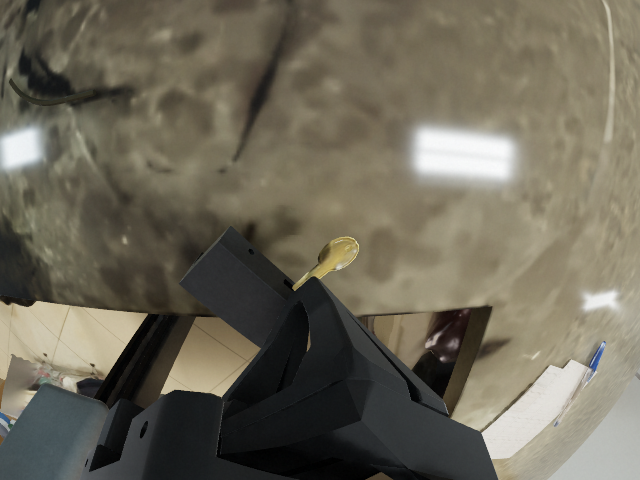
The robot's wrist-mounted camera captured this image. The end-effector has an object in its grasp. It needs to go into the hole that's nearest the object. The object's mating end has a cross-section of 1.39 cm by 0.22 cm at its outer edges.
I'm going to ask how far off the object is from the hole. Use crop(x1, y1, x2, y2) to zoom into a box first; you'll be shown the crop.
crop(230, 170, 390, 330)
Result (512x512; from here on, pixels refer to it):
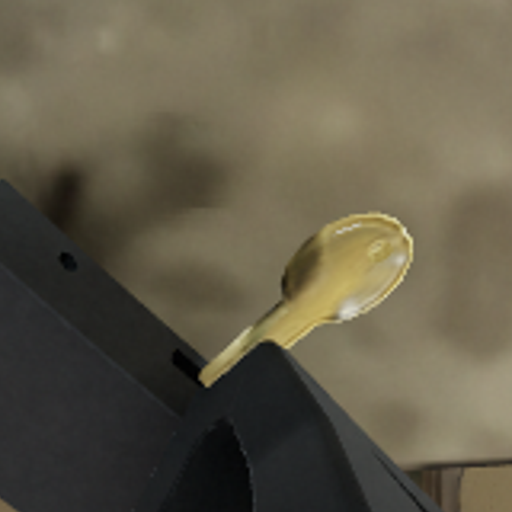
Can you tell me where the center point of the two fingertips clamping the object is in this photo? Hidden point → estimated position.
(241, 369)
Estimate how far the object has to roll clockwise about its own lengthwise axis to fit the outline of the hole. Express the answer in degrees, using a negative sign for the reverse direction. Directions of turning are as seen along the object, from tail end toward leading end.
32
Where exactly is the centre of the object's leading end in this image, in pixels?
(213, 386)
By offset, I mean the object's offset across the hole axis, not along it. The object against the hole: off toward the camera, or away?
toward the camera
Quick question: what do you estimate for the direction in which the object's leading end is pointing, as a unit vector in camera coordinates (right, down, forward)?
[-0.71, 0.65, 0.27]
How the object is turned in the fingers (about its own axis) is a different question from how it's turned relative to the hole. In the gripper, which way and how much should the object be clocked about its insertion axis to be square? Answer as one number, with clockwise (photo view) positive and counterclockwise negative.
26°
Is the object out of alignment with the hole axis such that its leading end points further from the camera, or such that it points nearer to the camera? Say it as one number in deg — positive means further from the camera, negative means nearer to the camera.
-9
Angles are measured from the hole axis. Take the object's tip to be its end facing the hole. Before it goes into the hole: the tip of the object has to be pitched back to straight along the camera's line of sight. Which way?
Away from the lens
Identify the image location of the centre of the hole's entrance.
(209, 385)
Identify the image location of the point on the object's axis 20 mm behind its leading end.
(317, 296)
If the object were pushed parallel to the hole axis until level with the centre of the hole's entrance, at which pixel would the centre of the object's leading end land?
(193, 399)
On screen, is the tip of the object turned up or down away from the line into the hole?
down
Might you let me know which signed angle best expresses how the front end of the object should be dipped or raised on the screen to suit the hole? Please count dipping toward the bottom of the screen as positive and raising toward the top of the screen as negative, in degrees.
-6°
